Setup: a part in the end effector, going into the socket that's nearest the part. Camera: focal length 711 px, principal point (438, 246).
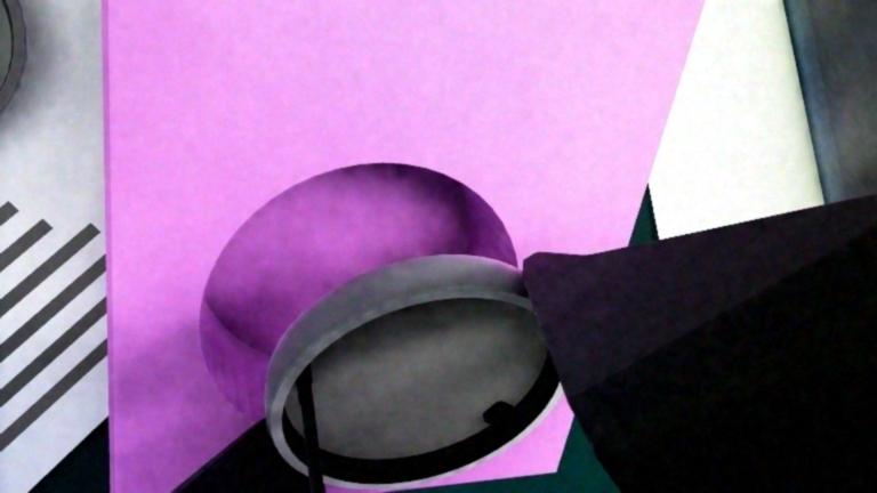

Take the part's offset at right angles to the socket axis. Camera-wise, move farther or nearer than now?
Nearer
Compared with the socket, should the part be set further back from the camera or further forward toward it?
Further forward
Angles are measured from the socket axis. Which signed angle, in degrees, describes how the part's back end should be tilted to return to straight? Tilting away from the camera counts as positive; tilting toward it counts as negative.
-12°
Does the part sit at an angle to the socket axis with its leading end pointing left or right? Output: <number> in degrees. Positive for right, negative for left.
7
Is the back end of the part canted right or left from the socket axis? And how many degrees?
Left, 7°
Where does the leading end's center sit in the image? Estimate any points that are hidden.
(414, 356)
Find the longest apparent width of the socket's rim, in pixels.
330 px
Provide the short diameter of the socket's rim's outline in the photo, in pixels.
268 px
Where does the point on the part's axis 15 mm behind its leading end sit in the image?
(438, 434)
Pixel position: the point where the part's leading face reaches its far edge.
(450, 426)
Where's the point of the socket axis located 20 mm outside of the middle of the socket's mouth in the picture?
(404, 390)
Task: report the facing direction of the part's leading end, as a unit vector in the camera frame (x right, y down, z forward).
[-0.26, -0.64, 0.72]
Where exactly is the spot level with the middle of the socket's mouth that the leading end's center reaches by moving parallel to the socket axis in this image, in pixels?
(401, 330)
